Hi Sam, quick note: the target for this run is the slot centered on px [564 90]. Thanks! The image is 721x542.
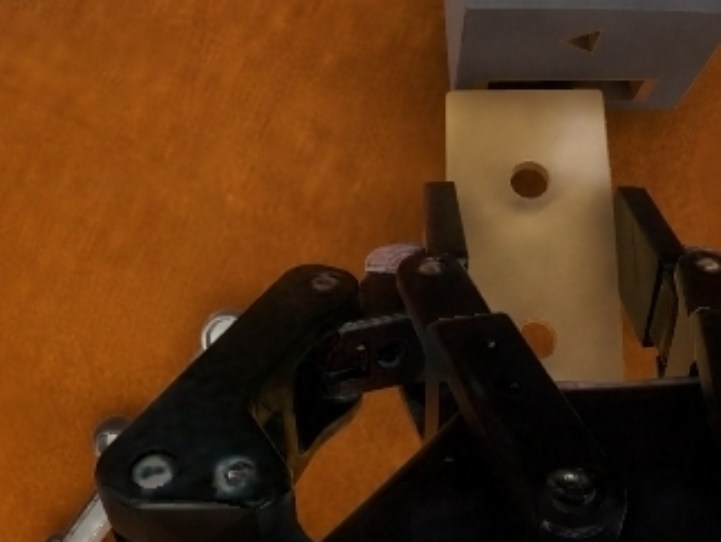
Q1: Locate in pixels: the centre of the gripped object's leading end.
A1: (523, 97)
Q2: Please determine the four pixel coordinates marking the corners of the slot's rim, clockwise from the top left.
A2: (488, 81), (644, 80), (633, 100), (484, 102)
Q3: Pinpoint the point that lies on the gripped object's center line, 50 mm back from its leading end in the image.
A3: (532, 288)
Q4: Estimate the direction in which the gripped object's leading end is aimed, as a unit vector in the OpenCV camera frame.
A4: [0.00, -0.94, 0.35]
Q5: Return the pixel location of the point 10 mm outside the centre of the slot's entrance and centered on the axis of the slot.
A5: (569, 125)
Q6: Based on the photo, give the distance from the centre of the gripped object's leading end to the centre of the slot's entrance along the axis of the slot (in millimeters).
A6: 2 mm
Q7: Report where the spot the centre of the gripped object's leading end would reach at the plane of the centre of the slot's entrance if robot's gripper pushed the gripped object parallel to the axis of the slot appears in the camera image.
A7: (523, 92)
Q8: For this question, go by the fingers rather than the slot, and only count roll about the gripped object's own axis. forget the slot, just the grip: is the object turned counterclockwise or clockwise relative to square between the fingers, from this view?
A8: counterclockwise
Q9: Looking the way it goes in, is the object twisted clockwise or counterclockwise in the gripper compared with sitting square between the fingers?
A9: It's twisted counterclockwise in the gripper.
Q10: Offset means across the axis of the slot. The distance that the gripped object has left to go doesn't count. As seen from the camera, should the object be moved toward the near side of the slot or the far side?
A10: far
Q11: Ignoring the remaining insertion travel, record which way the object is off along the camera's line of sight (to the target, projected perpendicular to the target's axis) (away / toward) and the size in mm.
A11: Toward, 2 mm
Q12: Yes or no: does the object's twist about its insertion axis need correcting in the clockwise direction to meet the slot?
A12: Yes
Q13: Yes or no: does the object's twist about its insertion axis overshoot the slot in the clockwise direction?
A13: No
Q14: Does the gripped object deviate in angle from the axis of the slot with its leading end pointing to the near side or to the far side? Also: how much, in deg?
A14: near side, 1°
